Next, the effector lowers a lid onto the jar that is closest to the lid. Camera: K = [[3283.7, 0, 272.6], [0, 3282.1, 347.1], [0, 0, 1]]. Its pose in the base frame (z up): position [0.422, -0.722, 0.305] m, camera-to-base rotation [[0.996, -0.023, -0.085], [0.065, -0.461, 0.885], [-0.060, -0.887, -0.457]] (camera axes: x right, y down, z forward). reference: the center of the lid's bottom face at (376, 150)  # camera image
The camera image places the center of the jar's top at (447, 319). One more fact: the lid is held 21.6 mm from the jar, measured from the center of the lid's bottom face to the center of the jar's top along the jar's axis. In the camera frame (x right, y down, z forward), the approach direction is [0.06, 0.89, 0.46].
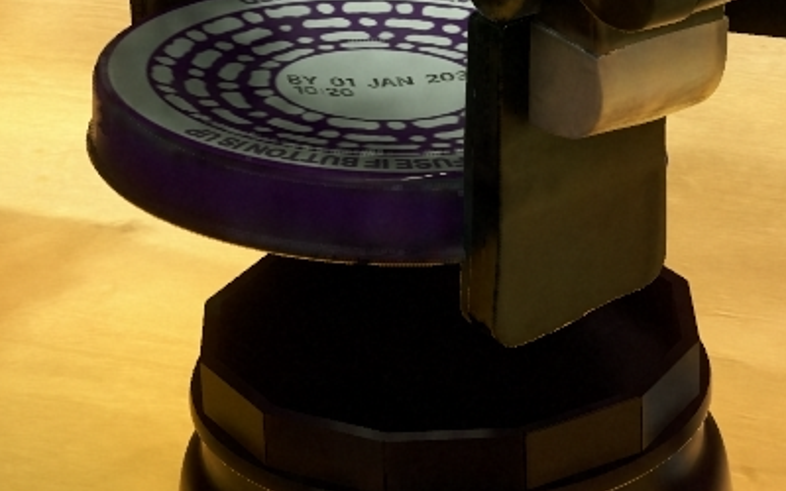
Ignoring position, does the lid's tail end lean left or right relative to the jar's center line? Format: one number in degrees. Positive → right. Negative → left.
+5

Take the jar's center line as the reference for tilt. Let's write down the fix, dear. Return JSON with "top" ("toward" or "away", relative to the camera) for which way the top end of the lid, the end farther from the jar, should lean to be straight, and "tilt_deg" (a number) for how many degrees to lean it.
{"top": "toward", "tilt_deg": 2}

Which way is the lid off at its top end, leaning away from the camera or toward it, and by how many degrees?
Away from the camera, 2°

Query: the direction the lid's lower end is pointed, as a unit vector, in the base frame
[-0.09, -0.04, -1.00]

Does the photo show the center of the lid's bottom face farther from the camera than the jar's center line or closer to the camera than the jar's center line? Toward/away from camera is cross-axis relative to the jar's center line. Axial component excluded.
Farther

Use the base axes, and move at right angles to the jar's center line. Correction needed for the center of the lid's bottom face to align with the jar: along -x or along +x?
+x

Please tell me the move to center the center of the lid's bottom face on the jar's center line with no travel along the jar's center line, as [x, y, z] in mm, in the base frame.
[7.4, -0.9, 0.0]

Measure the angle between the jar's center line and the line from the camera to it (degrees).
63°

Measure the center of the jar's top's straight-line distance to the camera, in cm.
38.8 cm

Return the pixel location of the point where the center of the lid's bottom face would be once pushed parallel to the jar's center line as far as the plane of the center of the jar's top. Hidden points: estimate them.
(384, 317)
